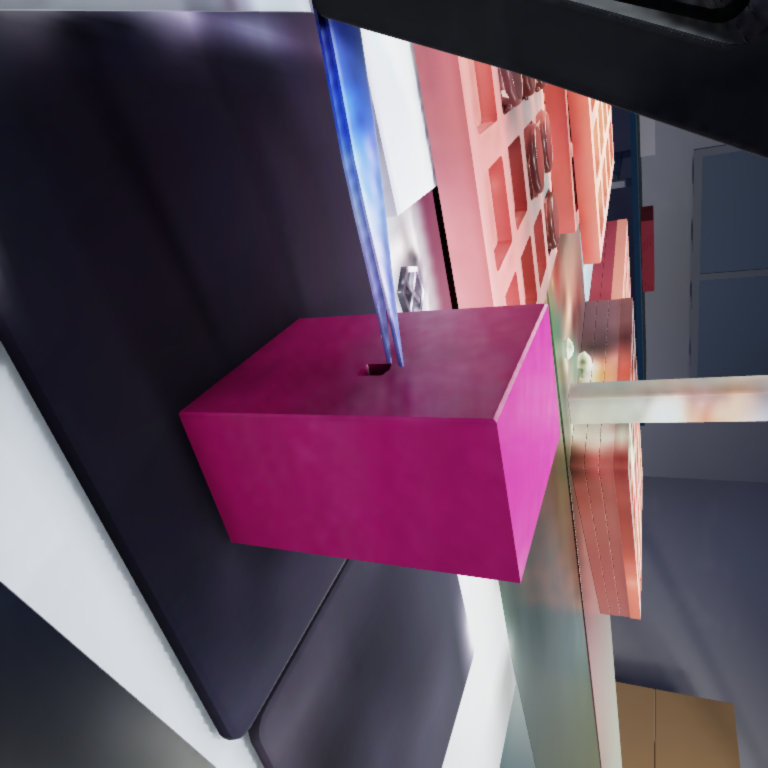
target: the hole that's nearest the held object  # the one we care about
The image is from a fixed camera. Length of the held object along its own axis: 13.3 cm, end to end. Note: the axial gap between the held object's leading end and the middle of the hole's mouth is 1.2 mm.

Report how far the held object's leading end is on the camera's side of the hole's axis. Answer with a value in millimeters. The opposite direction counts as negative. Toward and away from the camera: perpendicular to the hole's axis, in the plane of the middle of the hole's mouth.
2.4

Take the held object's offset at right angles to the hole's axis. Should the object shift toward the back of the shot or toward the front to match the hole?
Toward the back

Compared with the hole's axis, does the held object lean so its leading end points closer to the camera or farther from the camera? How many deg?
farther, 11°

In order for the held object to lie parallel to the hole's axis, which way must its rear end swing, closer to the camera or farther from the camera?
farther
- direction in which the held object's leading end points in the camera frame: [0.14, 0.80, 0.59]
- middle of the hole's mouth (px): (374, 369)
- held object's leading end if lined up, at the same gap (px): (373, 365)

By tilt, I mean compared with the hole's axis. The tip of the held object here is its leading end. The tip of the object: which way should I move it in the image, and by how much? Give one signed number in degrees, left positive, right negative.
-3°

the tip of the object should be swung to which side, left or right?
right
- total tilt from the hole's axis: 11°
